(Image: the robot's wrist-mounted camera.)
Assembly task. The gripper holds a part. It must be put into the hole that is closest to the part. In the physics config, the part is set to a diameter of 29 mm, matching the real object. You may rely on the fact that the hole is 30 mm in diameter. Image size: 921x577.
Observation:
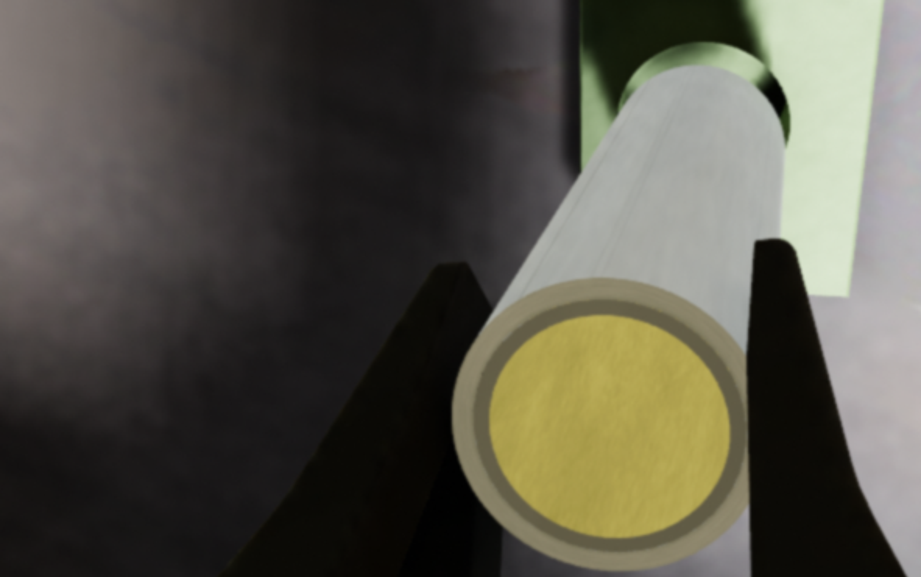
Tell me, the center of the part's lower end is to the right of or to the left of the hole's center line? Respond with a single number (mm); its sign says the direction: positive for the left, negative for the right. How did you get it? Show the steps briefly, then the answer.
Leading end at (697, 151), hole at (703, 124)
Gap along the axis ≈ 10.9 mm
Pushed straight in, it lands at (700, 125)
Its miss has a component of 3.3 px to the left
Scale that way ≈ 5.76 px/mm
Offset = 3.3 / 5.76 = 0.6 mm
So: +0.6
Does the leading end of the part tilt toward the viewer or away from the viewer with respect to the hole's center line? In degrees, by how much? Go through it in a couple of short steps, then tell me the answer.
If it were straight, the part would be seen about 25° from end-on
It's seen about 14° from end-on
Its rear end leans 25 - 14 = 11° toward the viewer, so its leading end points away from the viewer
So: 11° away
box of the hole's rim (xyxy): [617, 42, 790, 201]
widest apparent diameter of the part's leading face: 174 px
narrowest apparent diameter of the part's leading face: 168 px
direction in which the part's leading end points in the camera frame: [0.12, -0.30, 0.95]
